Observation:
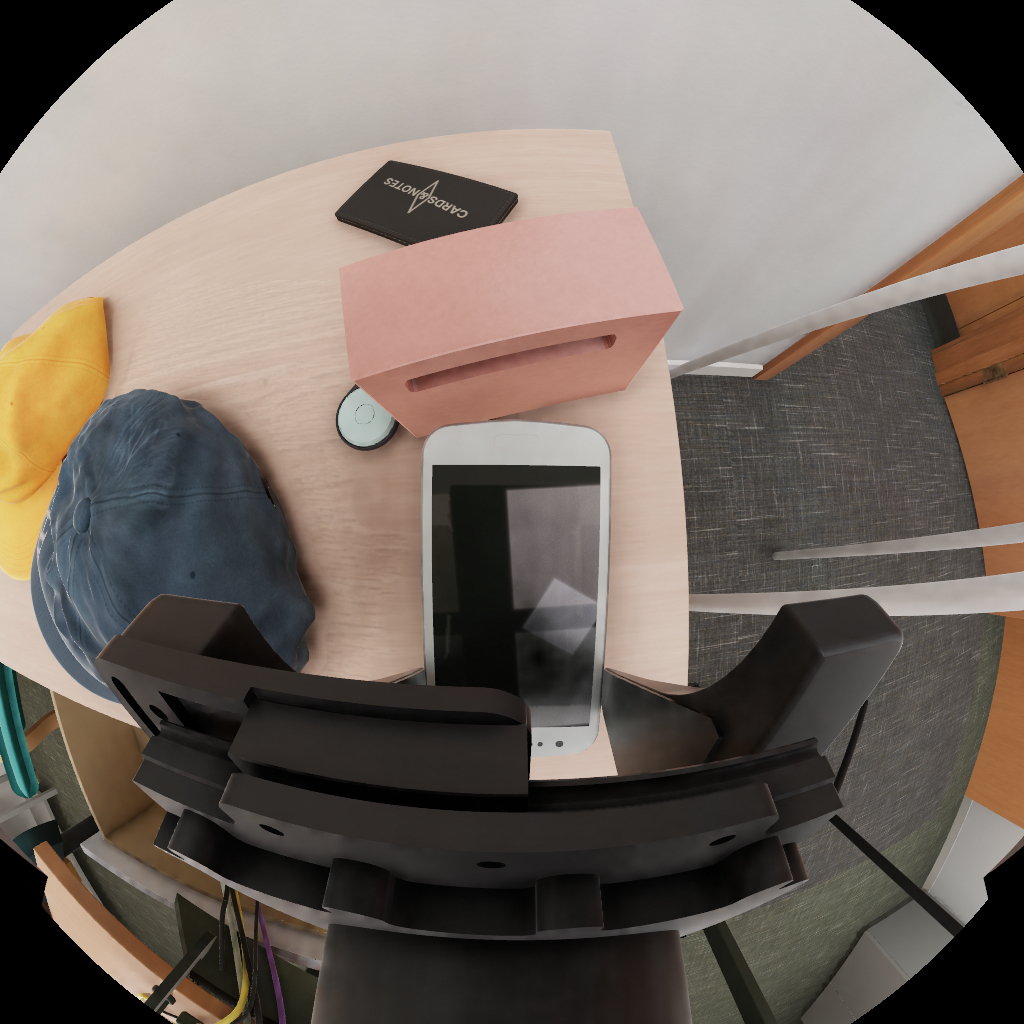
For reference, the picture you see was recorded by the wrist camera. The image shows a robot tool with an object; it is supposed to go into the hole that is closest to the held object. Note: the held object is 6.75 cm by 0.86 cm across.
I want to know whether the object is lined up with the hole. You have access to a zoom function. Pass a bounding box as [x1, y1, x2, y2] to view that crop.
[140, 260, 740, 860]
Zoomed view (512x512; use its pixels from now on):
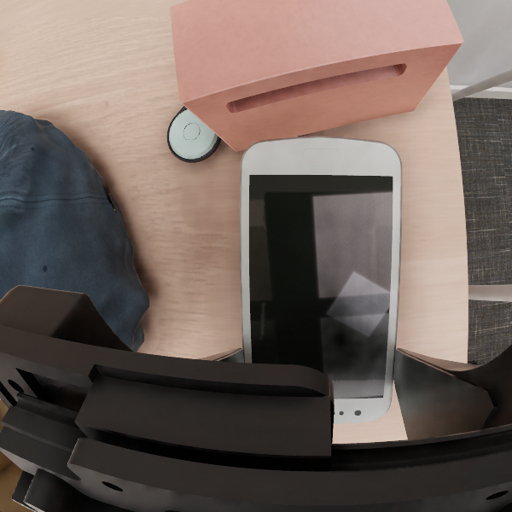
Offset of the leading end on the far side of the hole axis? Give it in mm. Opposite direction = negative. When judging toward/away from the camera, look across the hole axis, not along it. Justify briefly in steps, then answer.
Leading end at [321, 136], hole at [317, 86]
Gap along the axis ≈ 15.3 mm
Pushed straight in, it lands at [313, 102]
Its miss has a component of 15.1 px away from the camera
Scale that way ≈ 0.89 px/mm
Offset = 15.1 / 0.89 = 17.0 mm
Answer: +17.0
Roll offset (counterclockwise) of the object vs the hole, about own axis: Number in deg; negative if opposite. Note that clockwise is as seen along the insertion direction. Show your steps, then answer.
Across its leading end, its midline runs from [271, 136] to [371, 137]
Matched to the hole, that would run from [272, 136] to [371, 137]
So it's rolled about 0°
Answer: 0
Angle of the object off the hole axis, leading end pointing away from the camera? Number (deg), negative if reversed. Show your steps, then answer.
If it were straight, the object would be seen about 75° from end-on
It's seen about 79° from end-on
Its rear end leans 79 - 75 = 4° away from the camera, so its leading end points towards the camera
Answer: -4
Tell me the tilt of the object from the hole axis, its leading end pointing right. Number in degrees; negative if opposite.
+14
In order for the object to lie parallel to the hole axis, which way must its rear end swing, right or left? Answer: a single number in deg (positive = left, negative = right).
-14
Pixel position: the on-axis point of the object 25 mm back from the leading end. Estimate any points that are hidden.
[321, 196]
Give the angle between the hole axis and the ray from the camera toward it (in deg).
67
